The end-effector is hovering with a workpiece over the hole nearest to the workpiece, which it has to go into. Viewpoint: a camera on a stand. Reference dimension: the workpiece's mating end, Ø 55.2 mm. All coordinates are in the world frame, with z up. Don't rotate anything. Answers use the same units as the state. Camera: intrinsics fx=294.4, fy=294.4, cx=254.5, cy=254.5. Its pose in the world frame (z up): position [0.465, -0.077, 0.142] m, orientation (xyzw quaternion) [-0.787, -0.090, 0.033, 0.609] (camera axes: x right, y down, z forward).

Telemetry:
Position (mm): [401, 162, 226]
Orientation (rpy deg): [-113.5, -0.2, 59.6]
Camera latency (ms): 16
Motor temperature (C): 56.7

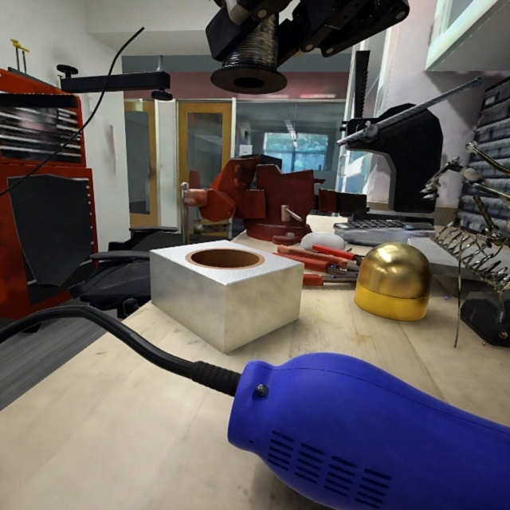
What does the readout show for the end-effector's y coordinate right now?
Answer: 162 mm
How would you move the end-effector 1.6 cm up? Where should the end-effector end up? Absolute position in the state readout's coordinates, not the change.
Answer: [401, 162, 242]
